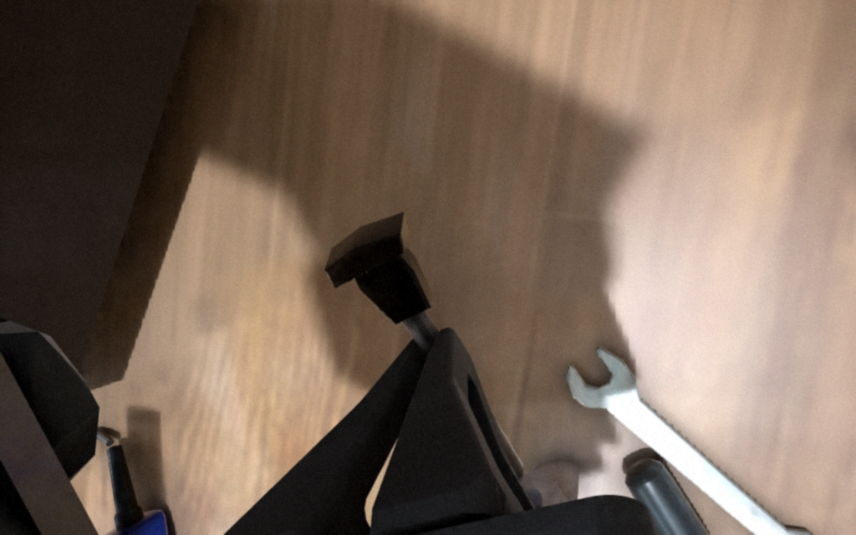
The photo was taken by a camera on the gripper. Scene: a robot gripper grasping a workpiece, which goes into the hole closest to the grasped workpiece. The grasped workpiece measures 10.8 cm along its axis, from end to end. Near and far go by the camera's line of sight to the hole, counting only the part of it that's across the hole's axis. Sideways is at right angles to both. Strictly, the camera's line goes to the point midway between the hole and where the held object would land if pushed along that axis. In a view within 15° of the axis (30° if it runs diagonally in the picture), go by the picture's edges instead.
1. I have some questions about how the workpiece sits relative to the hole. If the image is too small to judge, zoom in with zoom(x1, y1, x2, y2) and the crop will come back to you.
zoom(500, 435, 600, 535)
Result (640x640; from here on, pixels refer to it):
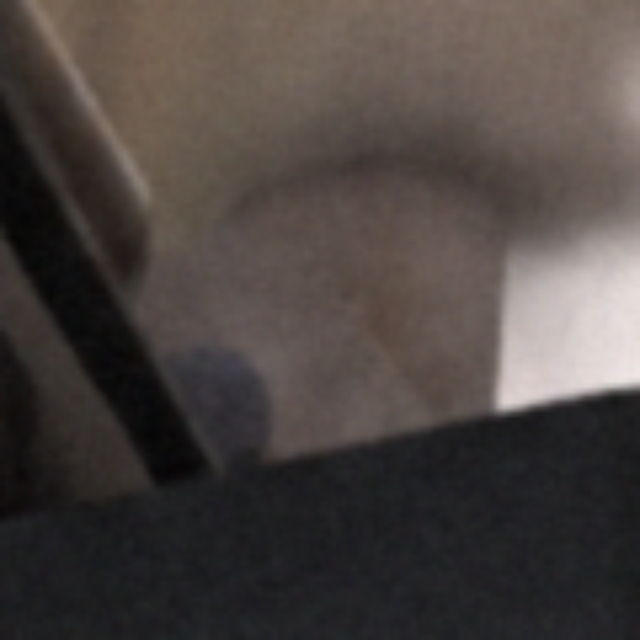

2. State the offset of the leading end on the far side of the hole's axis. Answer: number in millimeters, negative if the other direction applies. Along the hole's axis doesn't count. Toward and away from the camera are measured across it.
-2.3

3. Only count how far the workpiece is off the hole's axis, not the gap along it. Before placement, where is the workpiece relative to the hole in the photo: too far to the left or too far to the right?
It's too far to the right.

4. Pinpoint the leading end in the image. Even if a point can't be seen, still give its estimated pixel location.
(127, 279)

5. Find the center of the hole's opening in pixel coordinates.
(195, 421)

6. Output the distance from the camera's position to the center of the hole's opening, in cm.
21.8 cm

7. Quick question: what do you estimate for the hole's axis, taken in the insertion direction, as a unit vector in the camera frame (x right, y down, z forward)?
[0.46, 0.71, 0.53]

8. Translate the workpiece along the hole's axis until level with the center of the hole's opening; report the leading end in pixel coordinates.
(240, 434)
